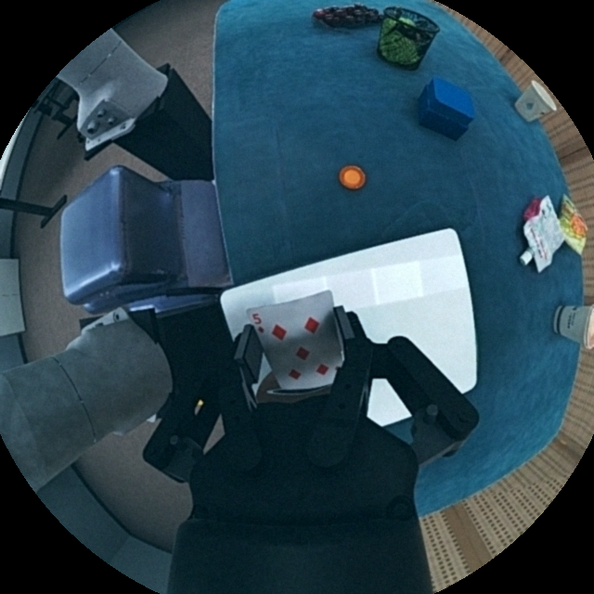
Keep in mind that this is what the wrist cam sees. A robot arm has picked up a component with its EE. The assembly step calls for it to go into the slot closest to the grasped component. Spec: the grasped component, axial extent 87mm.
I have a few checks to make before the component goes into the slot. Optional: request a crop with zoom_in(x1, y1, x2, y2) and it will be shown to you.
zoom_in(210, 270, 370, 430)
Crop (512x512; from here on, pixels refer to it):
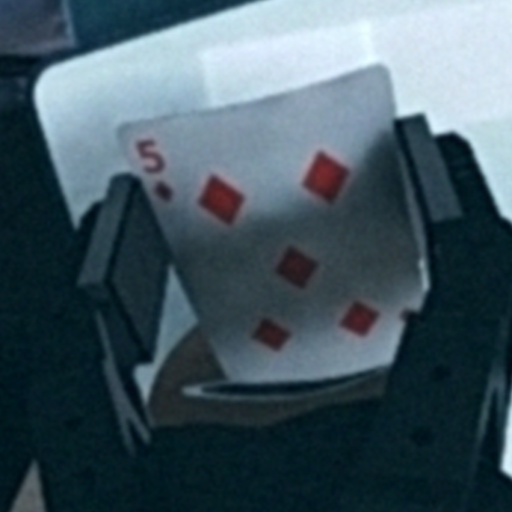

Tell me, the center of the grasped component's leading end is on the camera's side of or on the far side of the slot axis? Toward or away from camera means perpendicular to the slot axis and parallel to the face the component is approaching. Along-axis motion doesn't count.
Camera's side

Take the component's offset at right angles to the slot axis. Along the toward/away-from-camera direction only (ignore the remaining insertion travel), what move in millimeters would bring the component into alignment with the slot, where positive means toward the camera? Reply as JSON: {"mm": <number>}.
{"mm": -6.2}

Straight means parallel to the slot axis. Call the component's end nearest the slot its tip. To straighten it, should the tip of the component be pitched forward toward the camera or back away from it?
The tip should be pitched forward toward the camera.

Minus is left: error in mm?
8.3 mm
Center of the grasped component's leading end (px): (330, 373)
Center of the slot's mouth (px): (301, 383)
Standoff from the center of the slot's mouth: 7.6 mm
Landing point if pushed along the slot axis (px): (335, 390)
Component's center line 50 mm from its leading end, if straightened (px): (288, 230)
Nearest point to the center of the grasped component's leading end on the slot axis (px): (295, 366)
